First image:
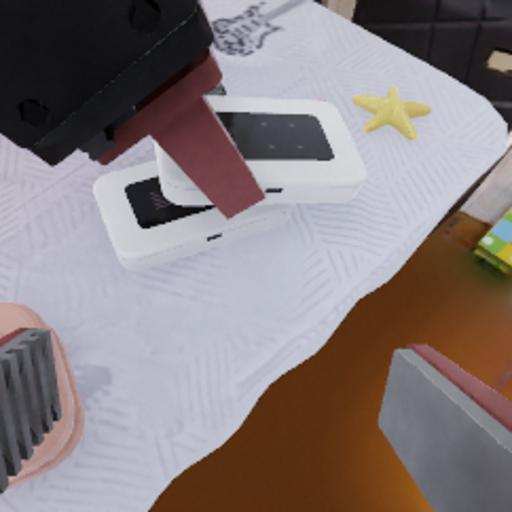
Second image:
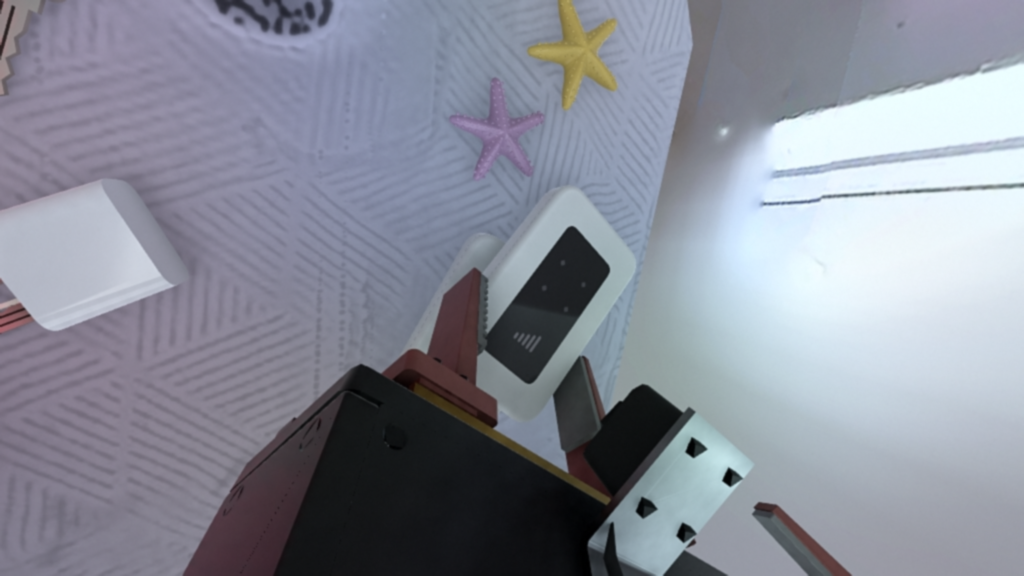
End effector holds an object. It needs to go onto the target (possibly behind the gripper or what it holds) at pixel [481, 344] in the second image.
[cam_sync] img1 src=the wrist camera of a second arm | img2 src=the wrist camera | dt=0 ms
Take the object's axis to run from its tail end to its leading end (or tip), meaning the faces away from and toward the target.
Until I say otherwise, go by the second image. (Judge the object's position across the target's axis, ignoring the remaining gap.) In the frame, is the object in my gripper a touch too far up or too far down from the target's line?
up

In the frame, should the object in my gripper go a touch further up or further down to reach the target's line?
down

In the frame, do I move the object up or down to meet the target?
down

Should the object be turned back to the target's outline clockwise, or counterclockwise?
counterclockwise

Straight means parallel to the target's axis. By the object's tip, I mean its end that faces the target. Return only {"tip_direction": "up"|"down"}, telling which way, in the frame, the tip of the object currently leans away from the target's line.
{"tip_direction": "down"}

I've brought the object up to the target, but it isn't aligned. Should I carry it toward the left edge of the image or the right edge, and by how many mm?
The left edge, 22.0 mm

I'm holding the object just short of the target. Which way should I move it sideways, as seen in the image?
Left.

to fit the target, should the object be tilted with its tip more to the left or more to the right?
right

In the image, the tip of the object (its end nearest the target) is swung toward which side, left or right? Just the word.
left

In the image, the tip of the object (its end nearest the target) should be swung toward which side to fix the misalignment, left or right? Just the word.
right
